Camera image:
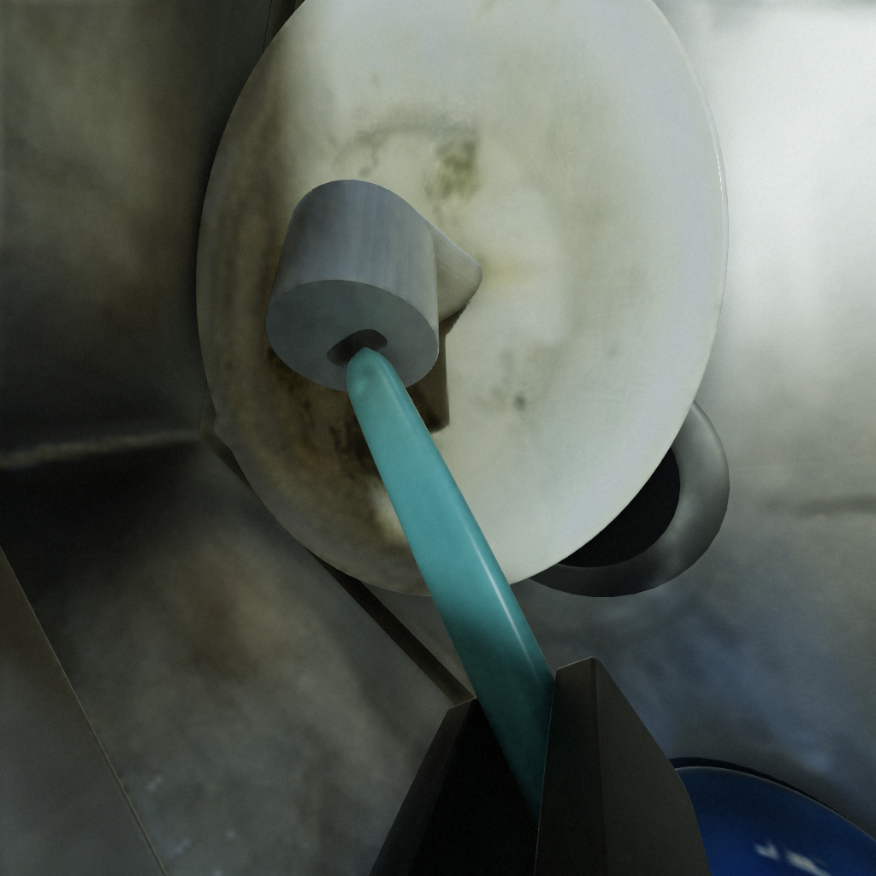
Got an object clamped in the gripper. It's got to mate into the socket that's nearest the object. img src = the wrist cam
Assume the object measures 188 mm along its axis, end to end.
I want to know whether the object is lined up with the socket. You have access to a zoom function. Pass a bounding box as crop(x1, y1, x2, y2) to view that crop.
crop(180, 240, 500, 560)
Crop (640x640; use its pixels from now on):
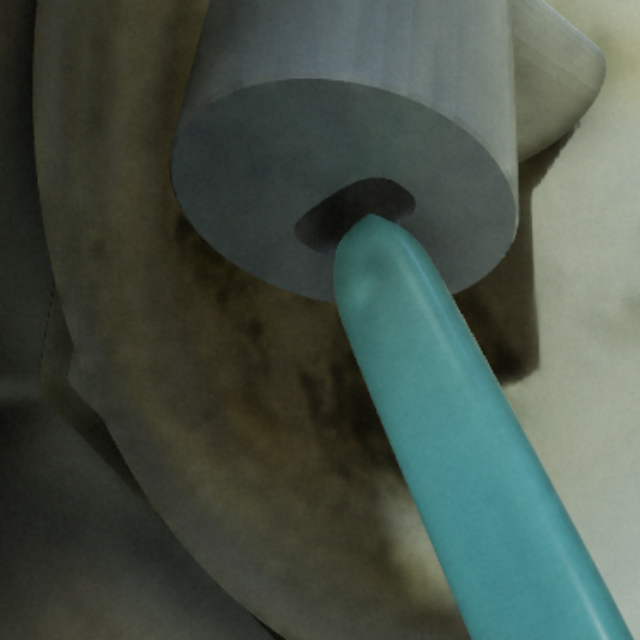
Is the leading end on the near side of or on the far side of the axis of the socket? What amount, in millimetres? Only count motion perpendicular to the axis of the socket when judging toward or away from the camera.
0.5 mm to the near side
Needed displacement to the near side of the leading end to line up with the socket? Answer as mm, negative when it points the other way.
-0.5
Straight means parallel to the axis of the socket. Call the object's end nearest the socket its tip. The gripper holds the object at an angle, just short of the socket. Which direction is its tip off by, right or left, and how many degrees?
Left, 23 degrees
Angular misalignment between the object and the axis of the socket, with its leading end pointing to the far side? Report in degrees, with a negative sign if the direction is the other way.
+9
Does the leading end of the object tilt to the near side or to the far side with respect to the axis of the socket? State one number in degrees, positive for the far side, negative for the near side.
+9
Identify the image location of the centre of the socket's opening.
(353, 219)
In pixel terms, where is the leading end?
(357, 231)
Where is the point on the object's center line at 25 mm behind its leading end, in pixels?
(425, 376)
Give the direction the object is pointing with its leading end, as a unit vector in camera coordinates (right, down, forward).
[-0.43, -0.81, 0.40]
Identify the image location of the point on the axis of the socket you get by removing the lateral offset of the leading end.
(352, 233)
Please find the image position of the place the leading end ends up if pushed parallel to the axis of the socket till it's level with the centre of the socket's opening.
(358, 217)
